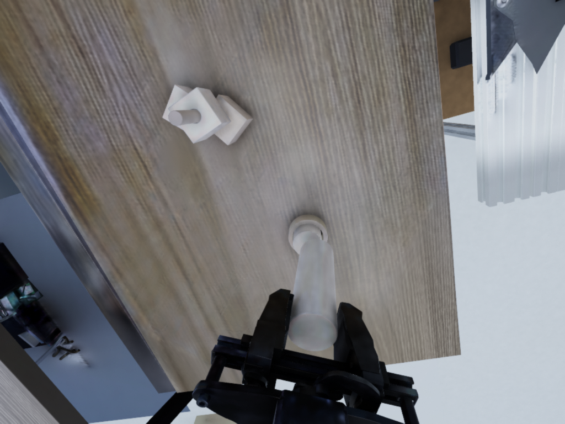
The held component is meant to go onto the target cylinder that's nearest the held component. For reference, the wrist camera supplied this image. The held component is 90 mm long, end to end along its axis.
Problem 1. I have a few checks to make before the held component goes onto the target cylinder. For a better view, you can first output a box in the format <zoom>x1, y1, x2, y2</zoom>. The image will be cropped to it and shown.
<zoom>250, 200, 400, 350</zoom>
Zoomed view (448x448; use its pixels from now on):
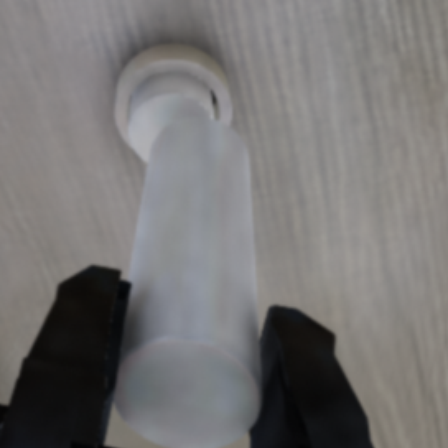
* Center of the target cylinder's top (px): [172, 132]
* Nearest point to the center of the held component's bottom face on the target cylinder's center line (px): [173, 171]
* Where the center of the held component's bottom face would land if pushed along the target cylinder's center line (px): [195, 122]
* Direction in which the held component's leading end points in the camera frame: [0.15, -0.37, 0.92]
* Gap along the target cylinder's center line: 24.3 mm
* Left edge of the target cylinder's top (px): [128, 134]
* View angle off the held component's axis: 30.5°
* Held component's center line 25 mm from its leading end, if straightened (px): [202, 208]

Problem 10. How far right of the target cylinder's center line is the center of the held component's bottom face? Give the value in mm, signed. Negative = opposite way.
7.8

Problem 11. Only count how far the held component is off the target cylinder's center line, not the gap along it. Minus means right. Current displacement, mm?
-7.8 mm
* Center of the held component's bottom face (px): [198, 160]

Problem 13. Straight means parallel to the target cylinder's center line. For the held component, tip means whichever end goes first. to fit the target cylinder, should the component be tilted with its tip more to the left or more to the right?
left

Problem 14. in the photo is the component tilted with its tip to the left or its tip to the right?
right
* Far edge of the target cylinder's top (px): [174, 171]

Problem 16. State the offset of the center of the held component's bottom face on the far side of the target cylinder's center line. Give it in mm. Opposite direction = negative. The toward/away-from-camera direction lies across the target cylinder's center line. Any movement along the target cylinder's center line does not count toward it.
-3.5

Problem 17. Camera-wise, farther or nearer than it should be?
Nearer
